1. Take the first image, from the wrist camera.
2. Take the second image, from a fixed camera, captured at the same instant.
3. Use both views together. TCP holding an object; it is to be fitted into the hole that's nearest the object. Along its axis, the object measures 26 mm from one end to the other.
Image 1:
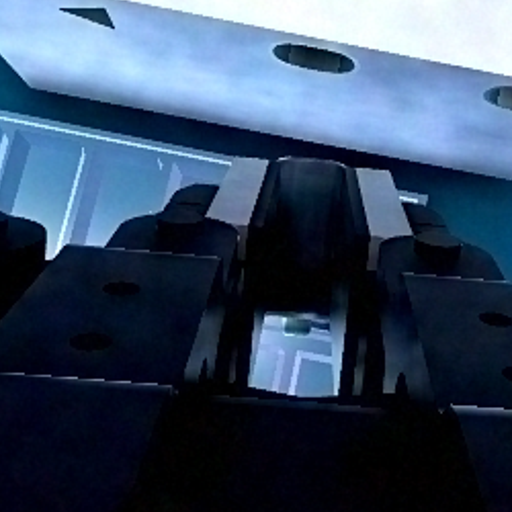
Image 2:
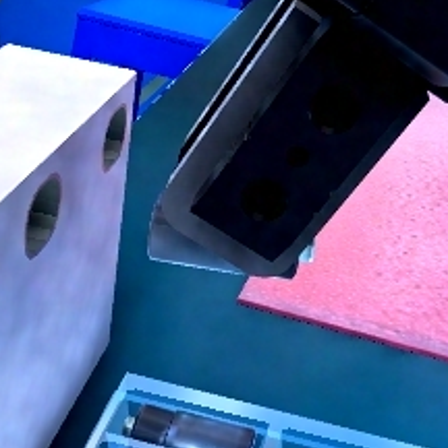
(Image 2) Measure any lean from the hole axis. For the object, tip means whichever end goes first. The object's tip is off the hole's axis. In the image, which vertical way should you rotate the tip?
Up

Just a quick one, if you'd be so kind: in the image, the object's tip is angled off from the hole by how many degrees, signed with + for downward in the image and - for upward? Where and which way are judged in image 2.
+4°

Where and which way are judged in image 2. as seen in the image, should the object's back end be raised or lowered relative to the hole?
it should be lowered.

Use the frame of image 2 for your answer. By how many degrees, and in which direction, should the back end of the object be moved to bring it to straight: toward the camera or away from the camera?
4°, toward the camera

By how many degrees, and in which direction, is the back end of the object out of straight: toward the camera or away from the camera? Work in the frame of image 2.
4°, away from the camera

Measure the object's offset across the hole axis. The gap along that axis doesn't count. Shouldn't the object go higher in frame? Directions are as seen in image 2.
No

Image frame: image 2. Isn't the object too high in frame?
Yes

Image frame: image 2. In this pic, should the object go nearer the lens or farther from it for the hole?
Nearer

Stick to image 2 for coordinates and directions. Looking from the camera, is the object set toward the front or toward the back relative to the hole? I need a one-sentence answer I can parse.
It is set toward the back.
